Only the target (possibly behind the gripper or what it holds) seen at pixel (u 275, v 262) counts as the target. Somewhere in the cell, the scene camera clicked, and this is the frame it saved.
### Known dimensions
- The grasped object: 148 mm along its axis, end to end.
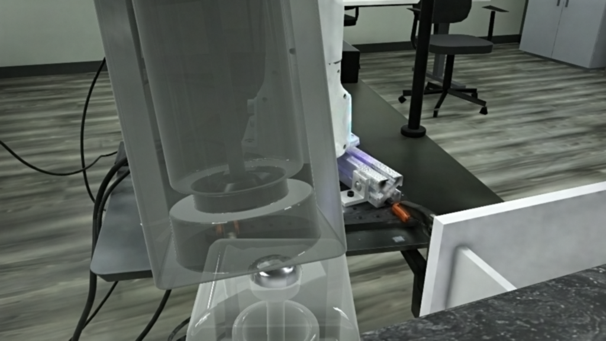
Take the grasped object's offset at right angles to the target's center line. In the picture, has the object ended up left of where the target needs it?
Yes
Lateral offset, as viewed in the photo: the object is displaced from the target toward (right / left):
Left
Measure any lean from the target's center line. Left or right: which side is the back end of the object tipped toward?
Left
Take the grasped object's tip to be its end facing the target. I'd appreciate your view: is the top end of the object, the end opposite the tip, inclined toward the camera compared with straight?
No
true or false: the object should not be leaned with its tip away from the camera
false
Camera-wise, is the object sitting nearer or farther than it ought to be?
nearer
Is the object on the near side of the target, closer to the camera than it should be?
Yes
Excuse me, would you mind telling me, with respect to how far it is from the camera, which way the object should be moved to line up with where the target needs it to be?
Farther from the camera
